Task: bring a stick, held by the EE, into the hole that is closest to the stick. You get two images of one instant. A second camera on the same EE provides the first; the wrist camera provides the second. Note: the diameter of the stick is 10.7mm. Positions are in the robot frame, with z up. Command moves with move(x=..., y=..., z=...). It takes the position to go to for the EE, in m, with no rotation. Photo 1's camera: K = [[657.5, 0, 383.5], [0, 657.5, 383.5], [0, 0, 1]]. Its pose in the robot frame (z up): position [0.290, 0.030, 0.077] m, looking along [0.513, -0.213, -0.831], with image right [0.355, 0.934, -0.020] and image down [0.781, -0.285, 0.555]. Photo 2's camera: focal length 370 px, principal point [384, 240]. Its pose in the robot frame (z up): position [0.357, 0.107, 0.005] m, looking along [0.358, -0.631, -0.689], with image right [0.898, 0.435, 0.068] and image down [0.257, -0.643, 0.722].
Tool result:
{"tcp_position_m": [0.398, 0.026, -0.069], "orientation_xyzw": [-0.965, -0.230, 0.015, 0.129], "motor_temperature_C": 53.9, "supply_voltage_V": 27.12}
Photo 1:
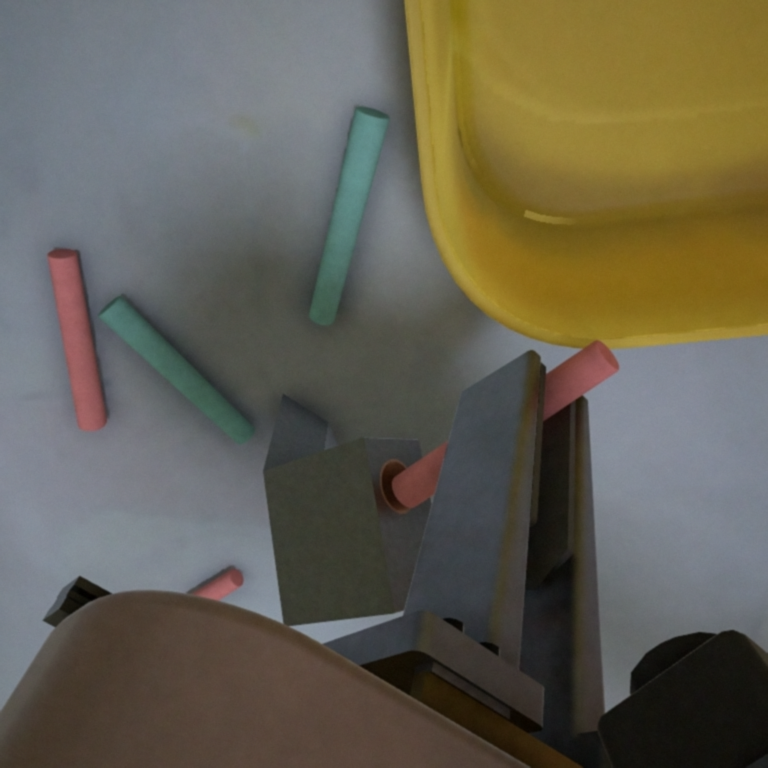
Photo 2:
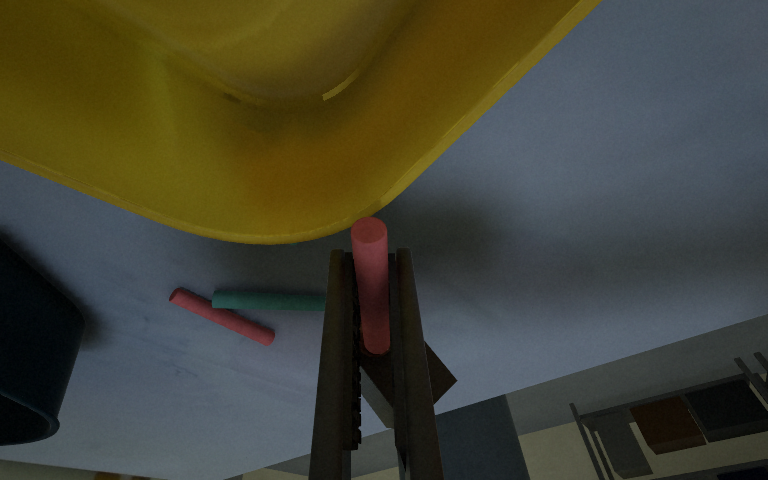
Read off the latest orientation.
[-0.965, -0.230, 0.015, 0.129]
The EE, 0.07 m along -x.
move(x=0.328, y=0.026, z=-0.069)
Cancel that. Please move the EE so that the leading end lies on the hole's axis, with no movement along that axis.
move(x=0.397, y=0.027, z=-0.072)
